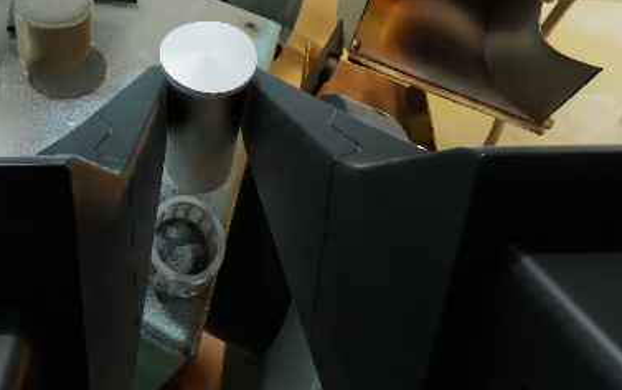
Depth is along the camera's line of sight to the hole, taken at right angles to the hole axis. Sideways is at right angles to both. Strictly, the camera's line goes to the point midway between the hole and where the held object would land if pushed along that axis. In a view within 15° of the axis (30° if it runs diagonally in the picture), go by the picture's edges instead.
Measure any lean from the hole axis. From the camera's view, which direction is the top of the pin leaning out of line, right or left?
Left
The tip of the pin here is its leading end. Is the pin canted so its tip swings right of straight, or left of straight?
Right
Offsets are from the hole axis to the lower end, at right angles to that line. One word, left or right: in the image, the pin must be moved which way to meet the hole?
right
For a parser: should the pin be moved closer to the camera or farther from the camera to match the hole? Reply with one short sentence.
It should be moved closer to the camera.
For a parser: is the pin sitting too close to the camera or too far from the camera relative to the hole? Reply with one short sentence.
It is too far from the camera.
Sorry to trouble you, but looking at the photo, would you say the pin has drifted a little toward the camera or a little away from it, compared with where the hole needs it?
away
